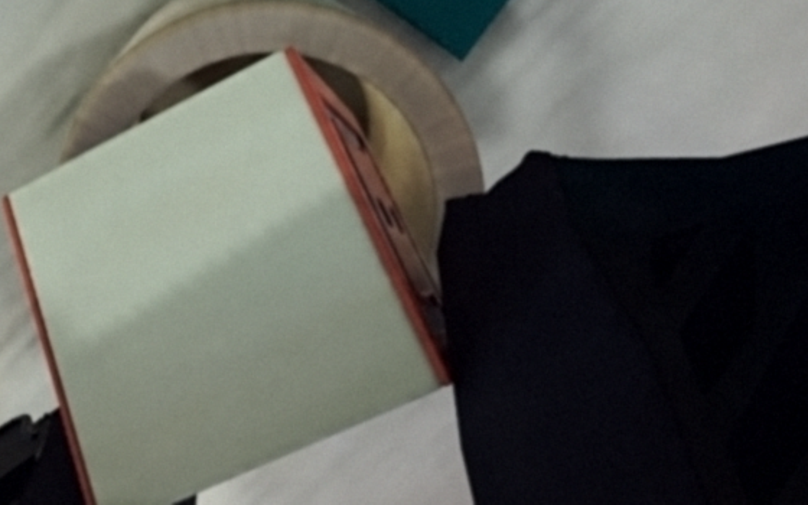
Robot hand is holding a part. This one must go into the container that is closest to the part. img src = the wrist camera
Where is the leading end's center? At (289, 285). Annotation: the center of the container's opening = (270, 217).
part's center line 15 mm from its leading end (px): (249, 282)
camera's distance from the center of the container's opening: 11.1 cm
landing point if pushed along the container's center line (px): (278, 231)
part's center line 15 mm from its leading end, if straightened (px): (302, 352)

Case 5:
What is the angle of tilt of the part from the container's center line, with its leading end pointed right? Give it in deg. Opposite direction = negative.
+14.7

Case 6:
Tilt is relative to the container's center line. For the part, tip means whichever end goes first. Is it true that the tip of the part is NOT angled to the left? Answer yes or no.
yes

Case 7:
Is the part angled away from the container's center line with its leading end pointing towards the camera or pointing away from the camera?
away

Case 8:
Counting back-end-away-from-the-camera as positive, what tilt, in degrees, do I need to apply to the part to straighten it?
28.5 degrees

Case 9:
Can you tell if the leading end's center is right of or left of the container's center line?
right

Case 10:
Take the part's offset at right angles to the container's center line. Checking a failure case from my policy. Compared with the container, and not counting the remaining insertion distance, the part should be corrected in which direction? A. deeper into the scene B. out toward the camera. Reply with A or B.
B

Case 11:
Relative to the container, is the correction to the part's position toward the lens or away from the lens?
Toward the lens
